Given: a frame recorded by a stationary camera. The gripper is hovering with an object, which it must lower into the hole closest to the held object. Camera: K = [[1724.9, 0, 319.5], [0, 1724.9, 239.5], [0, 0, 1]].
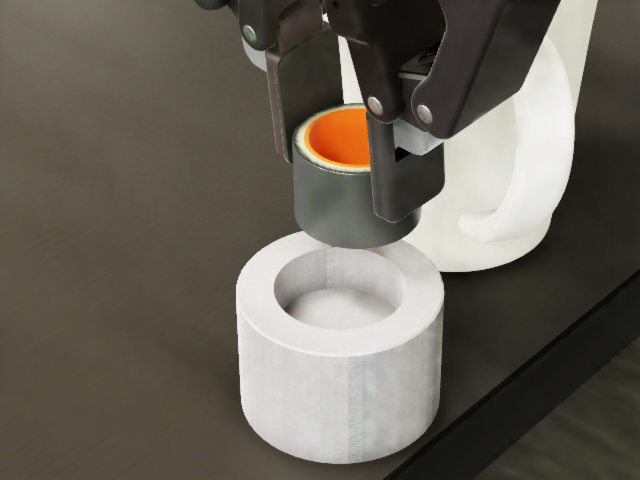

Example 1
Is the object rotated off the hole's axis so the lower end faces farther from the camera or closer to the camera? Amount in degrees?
0°

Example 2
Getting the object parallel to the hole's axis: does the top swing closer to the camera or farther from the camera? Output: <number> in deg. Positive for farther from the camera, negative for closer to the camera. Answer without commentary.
0

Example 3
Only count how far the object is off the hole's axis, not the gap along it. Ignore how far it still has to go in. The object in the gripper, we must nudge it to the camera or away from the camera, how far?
To the camera, 19 mm.

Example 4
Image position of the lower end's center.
(358, 211)

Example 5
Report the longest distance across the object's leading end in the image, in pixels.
127 px

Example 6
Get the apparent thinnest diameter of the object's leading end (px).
74 px

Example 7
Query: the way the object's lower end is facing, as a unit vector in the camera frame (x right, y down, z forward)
[0.02, 0.80, 0.60]

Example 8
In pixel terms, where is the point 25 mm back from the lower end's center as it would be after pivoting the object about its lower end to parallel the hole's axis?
(358, 137)

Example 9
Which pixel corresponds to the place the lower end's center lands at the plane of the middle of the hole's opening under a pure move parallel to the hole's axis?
(357, 246)

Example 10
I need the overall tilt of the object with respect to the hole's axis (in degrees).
0°
